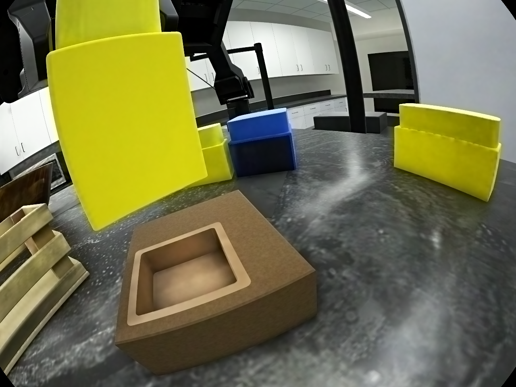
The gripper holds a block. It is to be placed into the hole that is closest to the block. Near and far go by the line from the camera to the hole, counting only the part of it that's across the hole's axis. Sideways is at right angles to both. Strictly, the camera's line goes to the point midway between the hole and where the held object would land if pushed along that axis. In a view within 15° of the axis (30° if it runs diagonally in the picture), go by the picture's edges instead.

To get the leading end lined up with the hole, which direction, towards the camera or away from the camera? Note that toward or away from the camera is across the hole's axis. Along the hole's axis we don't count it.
Away
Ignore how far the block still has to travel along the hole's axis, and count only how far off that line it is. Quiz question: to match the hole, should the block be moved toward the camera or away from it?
Away from it
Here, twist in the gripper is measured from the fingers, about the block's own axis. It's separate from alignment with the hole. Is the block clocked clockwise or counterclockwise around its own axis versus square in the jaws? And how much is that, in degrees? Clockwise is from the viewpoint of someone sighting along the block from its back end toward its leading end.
Counterclockwise, 1.0 degrees
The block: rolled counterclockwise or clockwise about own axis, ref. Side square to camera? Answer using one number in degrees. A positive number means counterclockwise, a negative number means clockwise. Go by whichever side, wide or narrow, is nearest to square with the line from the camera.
10.6
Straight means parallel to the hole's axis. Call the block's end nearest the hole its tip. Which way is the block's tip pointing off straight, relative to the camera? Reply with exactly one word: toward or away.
away
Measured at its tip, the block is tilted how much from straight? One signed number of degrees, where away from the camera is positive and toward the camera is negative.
+2.2°
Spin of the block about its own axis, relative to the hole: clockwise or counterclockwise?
Counterclockwise
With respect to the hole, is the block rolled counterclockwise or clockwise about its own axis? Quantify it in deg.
Counterclockwise, 24.6 degrees
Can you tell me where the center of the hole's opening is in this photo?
(179,266)
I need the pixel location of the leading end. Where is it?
(137,188)
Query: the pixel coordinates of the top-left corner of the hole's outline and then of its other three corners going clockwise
(141,253), (214,227), (239,281), (135,316)
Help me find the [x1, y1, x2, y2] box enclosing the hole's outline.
[135, 227, 239, 316]
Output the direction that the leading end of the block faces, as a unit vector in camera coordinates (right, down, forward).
[0.14, 0.89, 0.43]
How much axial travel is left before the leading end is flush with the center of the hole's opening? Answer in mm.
33.6 mm
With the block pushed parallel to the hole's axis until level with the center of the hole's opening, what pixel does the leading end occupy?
(179,273)
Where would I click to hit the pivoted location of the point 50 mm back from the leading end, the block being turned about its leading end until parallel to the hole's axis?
(96,27)
